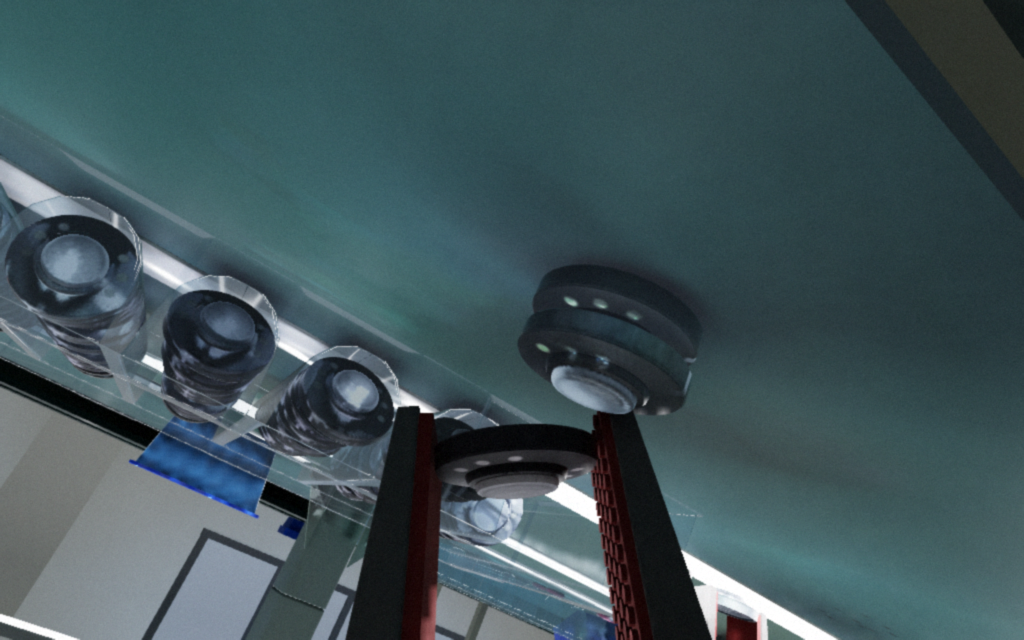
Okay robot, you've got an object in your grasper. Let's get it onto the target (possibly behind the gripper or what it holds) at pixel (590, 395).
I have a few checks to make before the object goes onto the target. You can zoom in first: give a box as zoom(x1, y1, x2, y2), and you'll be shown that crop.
zoom(390, 300, 680, 590)
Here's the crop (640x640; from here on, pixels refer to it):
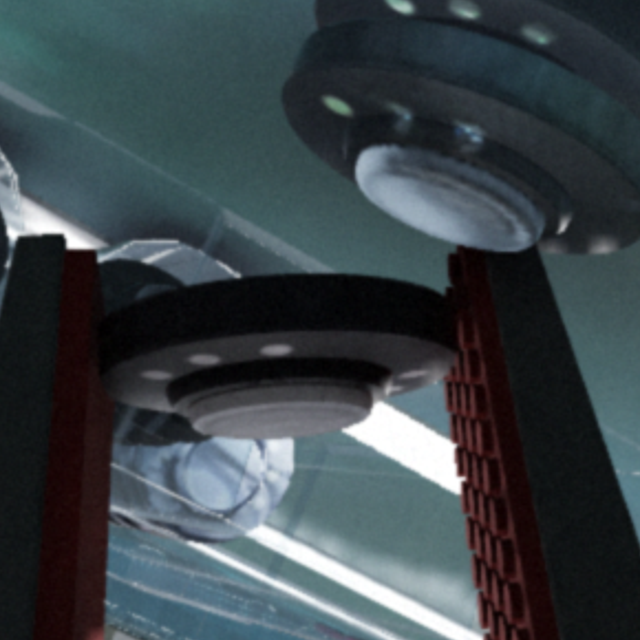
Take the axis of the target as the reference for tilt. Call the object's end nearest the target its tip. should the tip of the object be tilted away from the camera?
no
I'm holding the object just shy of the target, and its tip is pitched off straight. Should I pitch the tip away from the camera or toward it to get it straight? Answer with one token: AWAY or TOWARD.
TOWARD
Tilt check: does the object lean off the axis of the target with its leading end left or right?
Left
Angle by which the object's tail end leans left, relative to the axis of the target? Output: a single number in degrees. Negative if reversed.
-25
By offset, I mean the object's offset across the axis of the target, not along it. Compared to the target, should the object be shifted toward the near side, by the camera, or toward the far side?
Toward the near side, 17 mm.
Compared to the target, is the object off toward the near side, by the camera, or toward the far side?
Toward the far side, 17 mm.
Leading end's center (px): (275, 324)
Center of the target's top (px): (443, 211)
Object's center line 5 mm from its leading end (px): (278, 374)
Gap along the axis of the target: 12 mm
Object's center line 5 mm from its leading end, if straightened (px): (256, 371)
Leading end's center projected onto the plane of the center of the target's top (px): (318, 218)
